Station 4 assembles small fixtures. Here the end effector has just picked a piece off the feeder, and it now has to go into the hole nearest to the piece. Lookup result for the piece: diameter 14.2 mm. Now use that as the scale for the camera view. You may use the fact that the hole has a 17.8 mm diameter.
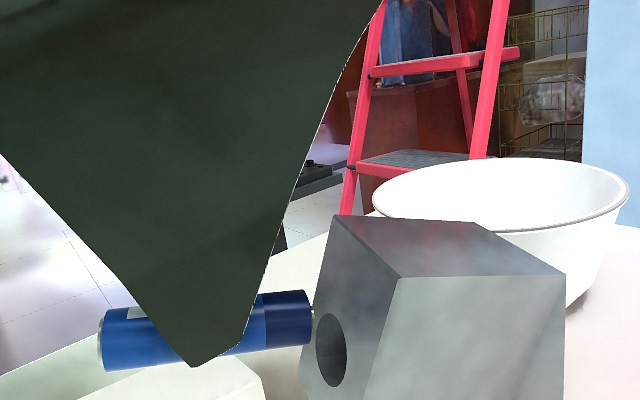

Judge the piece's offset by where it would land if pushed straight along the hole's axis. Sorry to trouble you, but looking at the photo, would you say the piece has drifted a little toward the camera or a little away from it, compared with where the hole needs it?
away
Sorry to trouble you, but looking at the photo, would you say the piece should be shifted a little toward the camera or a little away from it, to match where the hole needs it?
toward
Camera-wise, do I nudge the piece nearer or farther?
nearer
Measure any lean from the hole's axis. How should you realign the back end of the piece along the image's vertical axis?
Tilt it up
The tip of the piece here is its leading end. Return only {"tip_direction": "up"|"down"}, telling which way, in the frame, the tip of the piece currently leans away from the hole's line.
{"tip_direction": "up"}
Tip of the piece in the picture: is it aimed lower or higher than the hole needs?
higher
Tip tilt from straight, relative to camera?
11.2° toward the camera.
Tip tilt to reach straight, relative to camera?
11.2° away from the camera.
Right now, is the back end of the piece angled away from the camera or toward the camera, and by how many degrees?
Away from the camera, 11.2 degrees
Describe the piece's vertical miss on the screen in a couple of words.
Too far up
